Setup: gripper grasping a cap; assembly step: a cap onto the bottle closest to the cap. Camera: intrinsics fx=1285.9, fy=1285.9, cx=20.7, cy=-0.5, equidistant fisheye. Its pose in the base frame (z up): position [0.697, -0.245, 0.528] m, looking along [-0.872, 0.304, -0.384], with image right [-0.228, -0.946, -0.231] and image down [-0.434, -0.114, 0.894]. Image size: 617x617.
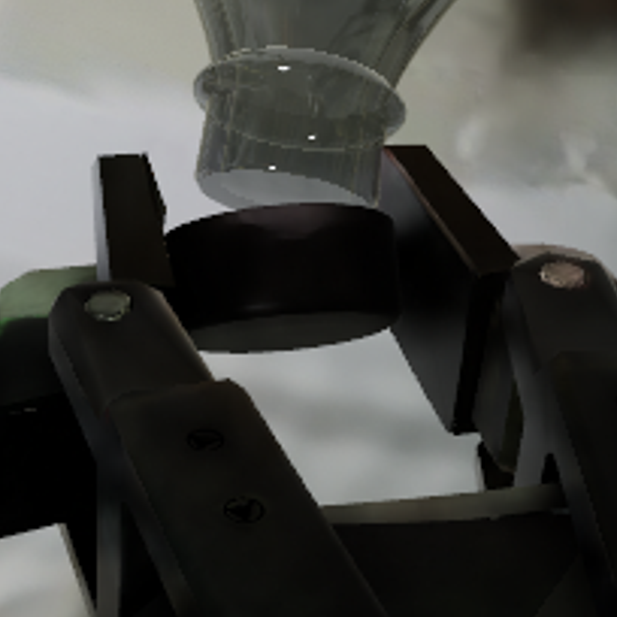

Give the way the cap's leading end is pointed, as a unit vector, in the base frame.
[0.03, 0.25, -0.97]

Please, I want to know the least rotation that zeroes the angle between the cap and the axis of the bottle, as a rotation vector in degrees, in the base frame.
[-15, 2, 0]

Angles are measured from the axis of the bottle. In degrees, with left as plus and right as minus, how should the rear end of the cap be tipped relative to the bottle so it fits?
+15°

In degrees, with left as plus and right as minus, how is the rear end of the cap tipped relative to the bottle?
-15°

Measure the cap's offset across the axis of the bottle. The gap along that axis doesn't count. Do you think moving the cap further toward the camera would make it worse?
Yes

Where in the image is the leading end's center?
(275, 235)

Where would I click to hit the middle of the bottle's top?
(282, 199)

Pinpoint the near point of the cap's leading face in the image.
(281, 203)

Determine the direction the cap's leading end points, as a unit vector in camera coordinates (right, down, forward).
[-0.02, -0.91, 0.42]

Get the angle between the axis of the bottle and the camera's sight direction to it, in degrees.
74°

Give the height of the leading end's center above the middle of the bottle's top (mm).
6.5 mm

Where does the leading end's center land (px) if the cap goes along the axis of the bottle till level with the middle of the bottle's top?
(284, 186)

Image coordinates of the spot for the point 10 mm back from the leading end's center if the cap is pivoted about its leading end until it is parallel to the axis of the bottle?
(261, 311)
